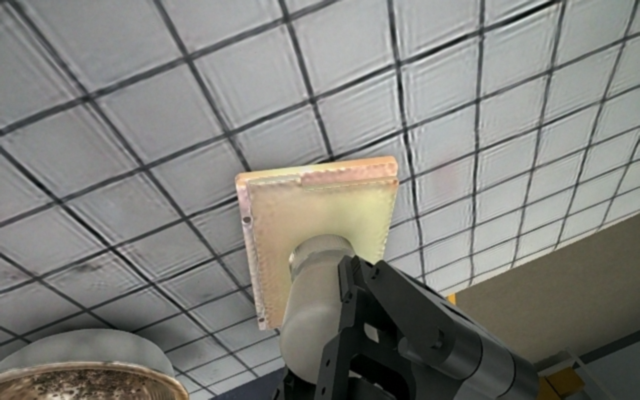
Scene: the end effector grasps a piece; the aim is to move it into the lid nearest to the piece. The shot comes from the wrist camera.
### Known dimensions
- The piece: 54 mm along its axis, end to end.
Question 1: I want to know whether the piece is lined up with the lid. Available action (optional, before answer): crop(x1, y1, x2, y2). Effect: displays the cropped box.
crop(220, 220, 400, 400)
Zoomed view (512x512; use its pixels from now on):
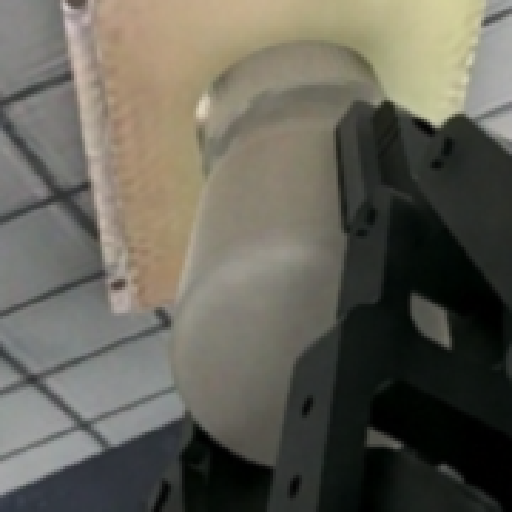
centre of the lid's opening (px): [301, 149]
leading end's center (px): [312, 187]
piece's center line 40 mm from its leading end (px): [309, 309]
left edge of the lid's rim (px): [214, 180]
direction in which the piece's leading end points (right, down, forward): [0.04, -0.28, 0.96]
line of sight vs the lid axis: 51.7°
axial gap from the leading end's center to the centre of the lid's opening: 10.8 mm
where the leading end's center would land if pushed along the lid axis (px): [299, 150]
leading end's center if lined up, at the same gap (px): [313, 186]
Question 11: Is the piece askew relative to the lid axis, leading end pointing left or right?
right
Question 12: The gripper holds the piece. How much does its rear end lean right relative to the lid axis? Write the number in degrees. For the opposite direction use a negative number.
-10.6
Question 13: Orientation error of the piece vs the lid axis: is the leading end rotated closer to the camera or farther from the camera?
farther
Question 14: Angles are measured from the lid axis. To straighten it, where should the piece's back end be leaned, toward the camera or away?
It should be leaned away from the camera.
